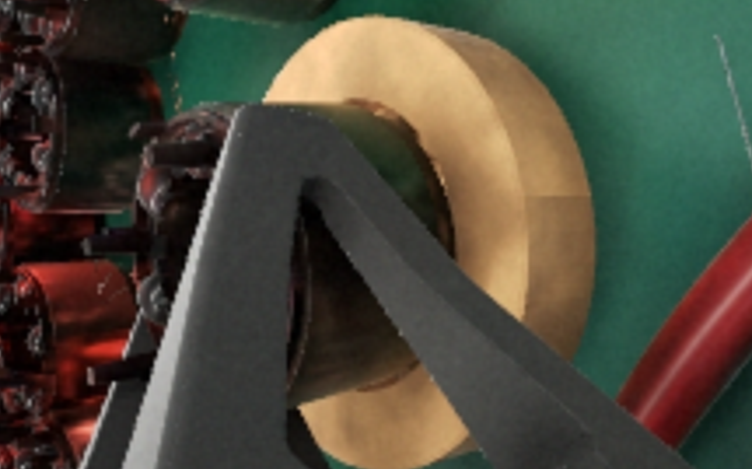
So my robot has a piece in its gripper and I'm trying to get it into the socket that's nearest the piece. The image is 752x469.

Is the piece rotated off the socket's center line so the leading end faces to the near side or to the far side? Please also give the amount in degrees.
1° to the near side
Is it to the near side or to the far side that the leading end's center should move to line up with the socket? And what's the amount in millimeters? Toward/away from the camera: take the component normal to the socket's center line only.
7.5 mm to the far side
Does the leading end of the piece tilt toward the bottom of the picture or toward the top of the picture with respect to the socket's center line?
up
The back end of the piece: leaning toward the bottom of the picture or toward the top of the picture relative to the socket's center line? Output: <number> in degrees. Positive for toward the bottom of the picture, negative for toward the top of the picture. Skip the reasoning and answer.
+4
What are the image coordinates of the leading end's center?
(364, 242)
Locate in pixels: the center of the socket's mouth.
(350, 245)
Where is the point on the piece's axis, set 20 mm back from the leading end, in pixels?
(269, 254)
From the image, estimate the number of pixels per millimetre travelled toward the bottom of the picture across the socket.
5.3
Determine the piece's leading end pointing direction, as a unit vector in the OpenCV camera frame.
[0.73, -0.10, 0.68]
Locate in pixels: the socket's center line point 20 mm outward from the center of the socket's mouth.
(259, 249)
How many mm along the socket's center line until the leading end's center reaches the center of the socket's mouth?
2.8 mm
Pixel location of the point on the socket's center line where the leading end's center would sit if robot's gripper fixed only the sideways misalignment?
(338, 245)
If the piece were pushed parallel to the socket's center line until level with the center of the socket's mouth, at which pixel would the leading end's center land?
(375, 241)
